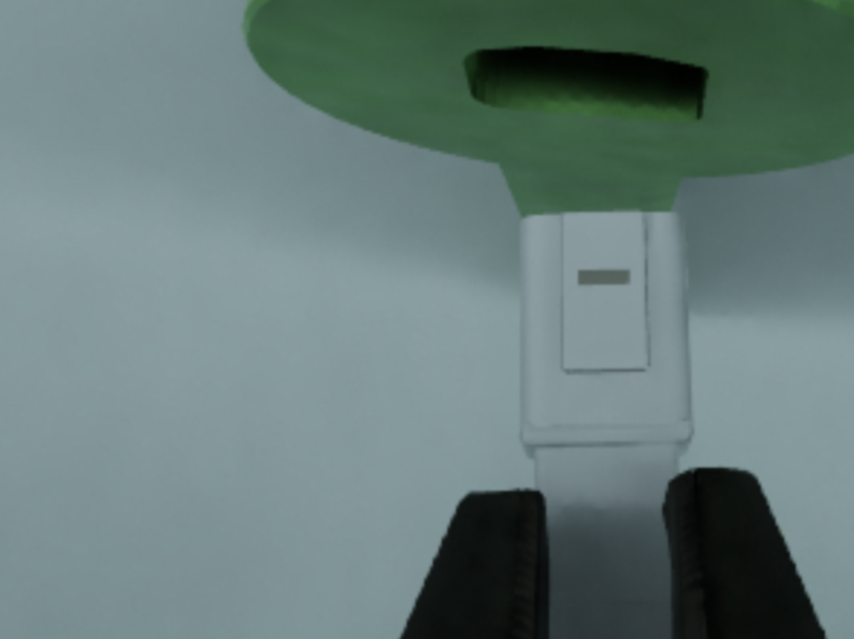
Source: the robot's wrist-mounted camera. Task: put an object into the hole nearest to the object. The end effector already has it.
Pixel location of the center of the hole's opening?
(585, 84)
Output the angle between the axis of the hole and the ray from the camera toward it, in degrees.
71.7°
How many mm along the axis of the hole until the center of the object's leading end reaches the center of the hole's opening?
8.5 mm
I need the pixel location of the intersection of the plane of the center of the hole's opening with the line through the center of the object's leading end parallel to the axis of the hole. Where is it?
(614, 99)
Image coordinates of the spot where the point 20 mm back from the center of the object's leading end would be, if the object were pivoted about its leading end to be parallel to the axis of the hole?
(576, 547)
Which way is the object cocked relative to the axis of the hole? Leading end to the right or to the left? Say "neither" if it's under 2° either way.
Left
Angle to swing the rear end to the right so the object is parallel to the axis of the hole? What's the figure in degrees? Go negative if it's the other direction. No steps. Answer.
-3.4
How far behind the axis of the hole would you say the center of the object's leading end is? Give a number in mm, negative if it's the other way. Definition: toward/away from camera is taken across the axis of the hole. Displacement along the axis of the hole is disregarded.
2.8
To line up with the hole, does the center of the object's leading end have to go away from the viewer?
No
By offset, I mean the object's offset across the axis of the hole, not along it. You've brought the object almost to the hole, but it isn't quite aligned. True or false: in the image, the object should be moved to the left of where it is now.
True
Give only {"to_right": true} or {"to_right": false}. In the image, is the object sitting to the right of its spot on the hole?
{"to_right": true}
